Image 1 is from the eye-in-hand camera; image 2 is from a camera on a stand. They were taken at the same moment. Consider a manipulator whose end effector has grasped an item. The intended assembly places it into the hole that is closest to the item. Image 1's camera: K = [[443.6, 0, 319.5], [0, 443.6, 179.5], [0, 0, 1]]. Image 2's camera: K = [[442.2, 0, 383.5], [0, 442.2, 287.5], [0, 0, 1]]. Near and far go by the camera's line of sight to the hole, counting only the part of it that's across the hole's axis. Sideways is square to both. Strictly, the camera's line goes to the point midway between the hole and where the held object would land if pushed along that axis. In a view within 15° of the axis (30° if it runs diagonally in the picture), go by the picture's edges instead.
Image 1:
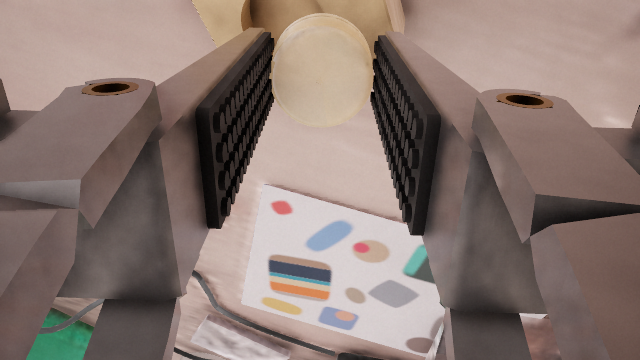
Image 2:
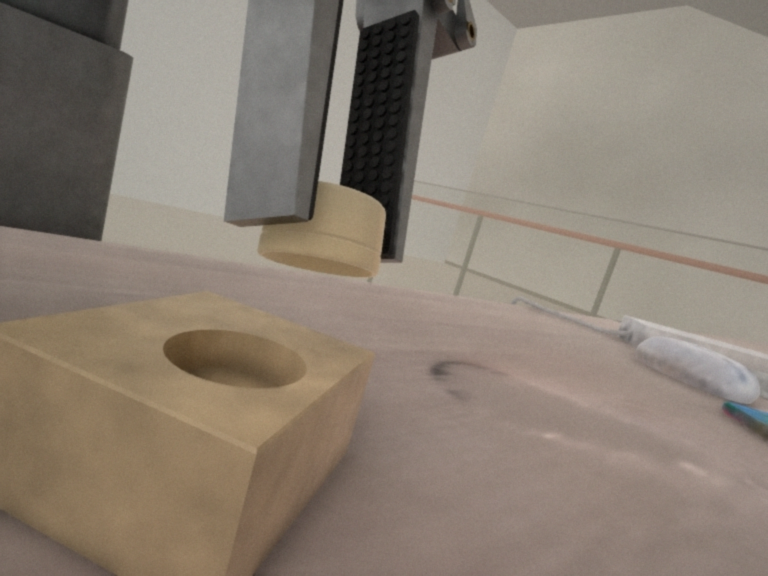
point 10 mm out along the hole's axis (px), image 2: [249, 313]
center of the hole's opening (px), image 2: [238, 355]
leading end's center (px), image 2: [318, 265]
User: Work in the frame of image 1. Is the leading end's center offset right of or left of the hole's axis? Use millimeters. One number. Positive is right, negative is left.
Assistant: +16.1
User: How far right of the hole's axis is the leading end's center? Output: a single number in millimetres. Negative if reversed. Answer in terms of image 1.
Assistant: +16.1
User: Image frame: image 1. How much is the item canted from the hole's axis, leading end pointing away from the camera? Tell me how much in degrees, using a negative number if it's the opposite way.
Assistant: +17
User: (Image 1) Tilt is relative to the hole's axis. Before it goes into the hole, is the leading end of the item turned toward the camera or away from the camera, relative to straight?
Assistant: away
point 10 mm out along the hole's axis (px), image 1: [276, 40]
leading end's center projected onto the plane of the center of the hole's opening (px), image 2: [296, 348]
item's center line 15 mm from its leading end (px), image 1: [321, 78]
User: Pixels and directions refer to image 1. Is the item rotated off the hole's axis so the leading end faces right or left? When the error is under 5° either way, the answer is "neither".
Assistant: neither
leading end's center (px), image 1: [322, 64]
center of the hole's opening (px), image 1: [283, 27]
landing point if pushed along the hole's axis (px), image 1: [333, 31]
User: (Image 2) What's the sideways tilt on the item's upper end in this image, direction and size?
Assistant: Left, 3°
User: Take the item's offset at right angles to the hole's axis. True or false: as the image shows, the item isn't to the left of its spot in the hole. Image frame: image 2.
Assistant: True
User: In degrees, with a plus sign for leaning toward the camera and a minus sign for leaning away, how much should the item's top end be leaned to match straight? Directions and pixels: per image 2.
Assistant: +17°
